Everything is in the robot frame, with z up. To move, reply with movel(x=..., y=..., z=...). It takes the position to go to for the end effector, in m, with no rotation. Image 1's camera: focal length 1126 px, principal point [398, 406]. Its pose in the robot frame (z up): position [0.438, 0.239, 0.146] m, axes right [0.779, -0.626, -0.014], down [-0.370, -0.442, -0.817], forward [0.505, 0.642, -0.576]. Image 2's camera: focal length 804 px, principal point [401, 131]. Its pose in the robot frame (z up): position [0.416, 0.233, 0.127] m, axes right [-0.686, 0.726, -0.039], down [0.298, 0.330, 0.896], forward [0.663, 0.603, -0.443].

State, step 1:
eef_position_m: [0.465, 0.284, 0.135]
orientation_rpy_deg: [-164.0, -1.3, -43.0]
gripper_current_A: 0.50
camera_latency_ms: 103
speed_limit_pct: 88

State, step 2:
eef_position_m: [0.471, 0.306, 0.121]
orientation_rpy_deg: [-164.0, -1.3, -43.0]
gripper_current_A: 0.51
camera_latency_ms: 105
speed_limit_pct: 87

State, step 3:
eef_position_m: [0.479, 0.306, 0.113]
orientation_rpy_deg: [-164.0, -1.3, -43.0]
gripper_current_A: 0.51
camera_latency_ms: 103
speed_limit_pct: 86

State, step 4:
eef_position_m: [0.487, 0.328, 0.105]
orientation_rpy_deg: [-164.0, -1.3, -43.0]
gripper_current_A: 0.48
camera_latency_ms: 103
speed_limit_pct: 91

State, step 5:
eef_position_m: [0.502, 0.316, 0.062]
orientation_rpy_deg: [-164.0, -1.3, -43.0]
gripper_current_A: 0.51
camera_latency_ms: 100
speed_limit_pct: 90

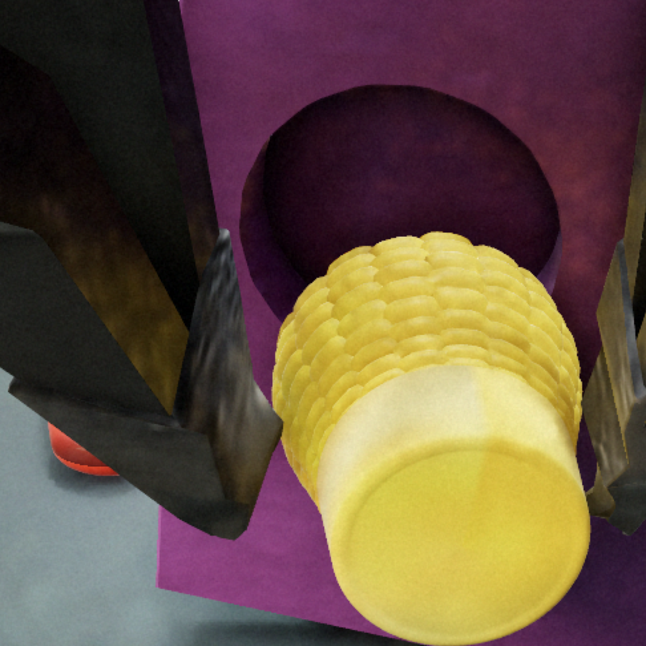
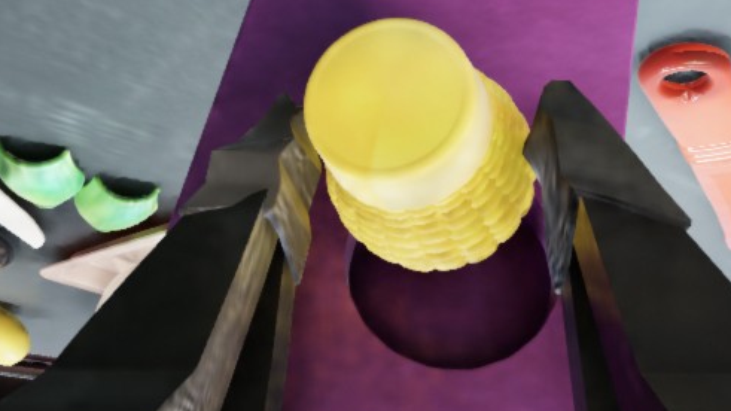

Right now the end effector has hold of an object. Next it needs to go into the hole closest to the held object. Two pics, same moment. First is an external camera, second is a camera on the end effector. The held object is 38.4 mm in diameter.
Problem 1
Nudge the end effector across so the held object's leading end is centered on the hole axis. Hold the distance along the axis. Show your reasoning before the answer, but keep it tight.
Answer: Now at [0.502, 0.316, 0.062]
Move by [-0.002, 0.003, 0.015]
x: 0.502 - 0.002 = 0.500
y: 0.316 + 0.003 = 0.319
z: 0.062 + 0.015 = 0.077
Final answer: movel(x=0.500, y=0.319, z=0.077)
